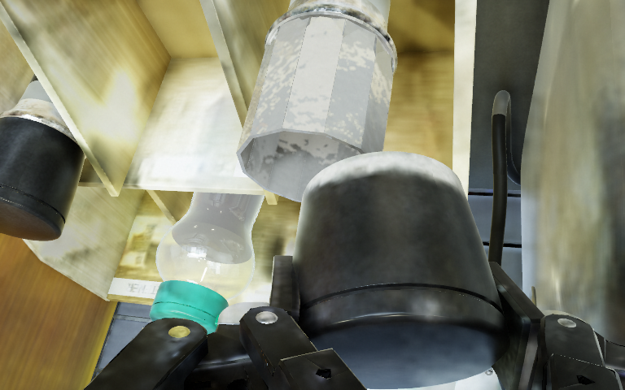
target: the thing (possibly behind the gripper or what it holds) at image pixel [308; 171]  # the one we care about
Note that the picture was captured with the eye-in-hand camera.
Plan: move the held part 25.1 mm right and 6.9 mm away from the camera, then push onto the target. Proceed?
No. That move goes the wrong way. Tilt the held part's tail end 9° left and 6° away from the camera, pivoting on its leading end. Shift the held part 25.1 mm left and 6.9 mm away from the camera. Then guide it straight on.
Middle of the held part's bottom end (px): (381,199)
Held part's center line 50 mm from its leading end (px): (392,355)
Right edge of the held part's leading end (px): (460,202)
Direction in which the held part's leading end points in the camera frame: [0.01, -0.83, 0.56]
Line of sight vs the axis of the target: 60°
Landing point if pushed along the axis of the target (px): (384,173)
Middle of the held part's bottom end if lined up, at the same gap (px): (303,196)
